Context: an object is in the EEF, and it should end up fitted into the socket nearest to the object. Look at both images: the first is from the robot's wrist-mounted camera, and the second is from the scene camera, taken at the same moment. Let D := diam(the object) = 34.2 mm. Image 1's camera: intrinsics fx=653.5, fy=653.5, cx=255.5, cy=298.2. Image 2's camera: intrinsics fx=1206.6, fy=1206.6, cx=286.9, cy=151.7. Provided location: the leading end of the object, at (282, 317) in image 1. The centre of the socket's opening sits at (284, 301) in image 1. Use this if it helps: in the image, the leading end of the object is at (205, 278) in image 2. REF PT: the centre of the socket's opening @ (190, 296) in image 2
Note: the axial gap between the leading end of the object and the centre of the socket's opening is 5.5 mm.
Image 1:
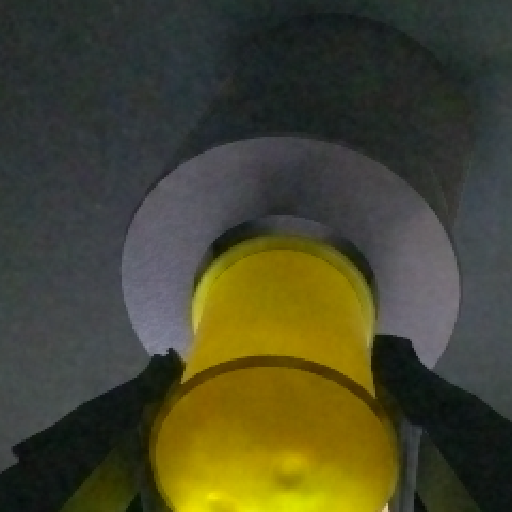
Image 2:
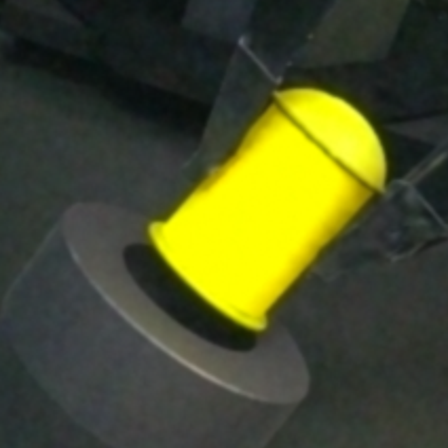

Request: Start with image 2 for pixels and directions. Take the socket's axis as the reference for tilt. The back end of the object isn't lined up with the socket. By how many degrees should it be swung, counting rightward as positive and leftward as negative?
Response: -5°
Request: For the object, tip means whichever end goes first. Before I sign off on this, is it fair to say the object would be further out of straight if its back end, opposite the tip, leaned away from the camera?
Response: Yes
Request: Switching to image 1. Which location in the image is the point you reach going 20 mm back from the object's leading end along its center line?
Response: (278, 376)
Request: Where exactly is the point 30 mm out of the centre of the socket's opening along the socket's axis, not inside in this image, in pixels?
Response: (264, 403)
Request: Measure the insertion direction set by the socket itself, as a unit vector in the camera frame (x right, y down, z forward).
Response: [0.14, -0.53, 0.83]
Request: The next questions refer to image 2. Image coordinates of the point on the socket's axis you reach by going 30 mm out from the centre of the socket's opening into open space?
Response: (270, 192)
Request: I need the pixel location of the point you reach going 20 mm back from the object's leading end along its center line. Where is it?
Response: (265, 212)
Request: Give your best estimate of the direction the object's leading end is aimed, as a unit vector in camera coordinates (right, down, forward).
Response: [-0.67, 0.74, 0.09]
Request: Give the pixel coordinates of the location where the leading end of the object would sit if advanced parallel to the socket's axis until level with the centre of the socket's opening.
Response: (191, 297)
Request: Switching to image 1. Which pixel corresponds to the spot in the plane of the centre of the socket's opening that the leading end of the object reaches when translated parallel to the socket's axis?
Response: (285, 302)
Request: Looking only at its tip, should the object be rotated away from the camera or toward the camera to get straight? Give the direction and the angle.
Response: Toward the camera, 6°
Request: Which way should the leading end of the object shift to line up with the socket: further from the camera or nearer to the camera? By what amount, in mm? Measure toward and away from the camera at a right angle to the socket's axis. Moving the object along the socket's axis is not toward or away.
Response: 0.2 mm nearer
